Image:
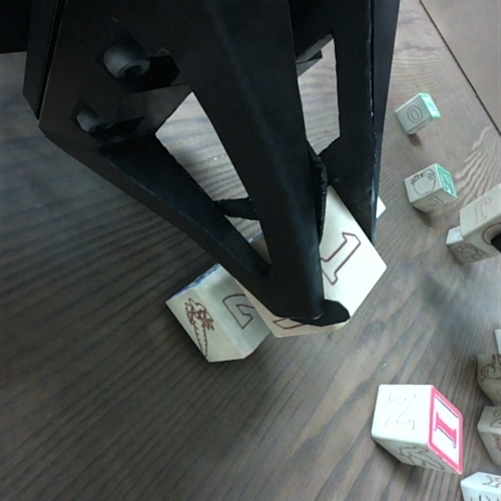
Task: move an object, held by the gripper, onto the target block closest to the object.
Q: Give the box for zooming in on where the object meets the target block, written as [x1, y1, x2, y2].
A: [130, 170, 390, 430]
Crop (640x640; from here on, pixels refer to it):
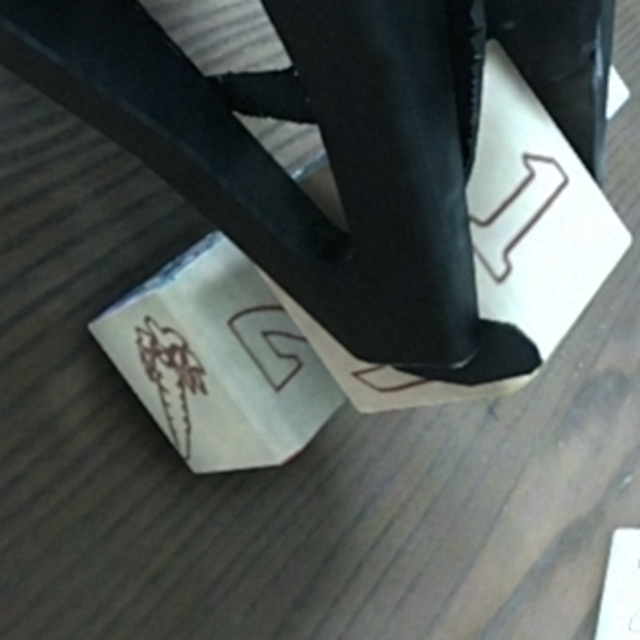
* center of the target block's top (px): [292, 312]
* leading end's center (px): [356, 260]
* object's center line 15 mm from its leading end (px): [424, 230]
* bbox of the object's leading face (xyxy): [220, 127, 469, 414]
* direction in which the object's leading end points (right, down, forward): [-0.51, 0.31, 0.81]
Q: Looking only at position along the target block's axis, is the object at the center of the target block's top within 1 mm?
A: no
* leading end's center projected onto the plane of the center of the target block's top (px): [310, 279]
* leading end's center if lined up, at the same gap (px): [338, 295]
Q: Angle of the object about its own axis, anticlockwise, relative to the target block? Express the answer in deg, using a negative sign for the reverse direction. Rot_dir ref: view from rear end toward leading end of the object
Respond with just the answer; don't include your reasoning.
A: 0
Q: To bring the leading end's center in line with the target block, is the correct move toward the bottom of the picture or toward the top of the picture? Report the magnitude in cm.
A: 0.36 cm down
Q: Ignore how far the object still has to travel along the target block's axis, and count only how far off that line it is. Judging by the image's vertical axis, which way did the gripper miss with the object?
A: Up
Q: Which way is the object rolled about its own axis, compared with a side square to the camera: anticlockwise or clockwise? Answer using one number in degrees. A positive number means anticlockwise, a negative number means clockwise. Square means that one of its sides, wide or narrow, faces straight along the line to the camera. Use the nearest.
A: 15
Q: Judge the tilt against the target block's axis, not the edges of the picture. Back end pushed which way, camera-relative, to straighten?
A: Away from the camera.
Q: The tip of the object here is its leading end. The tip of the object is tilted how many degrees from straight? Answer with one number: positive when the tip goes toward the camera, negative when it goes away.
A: -4°
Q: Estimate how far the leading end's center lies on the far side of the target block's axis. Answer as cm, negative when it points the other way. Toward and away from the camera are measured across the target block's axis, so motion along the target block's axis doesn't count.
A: 0.55
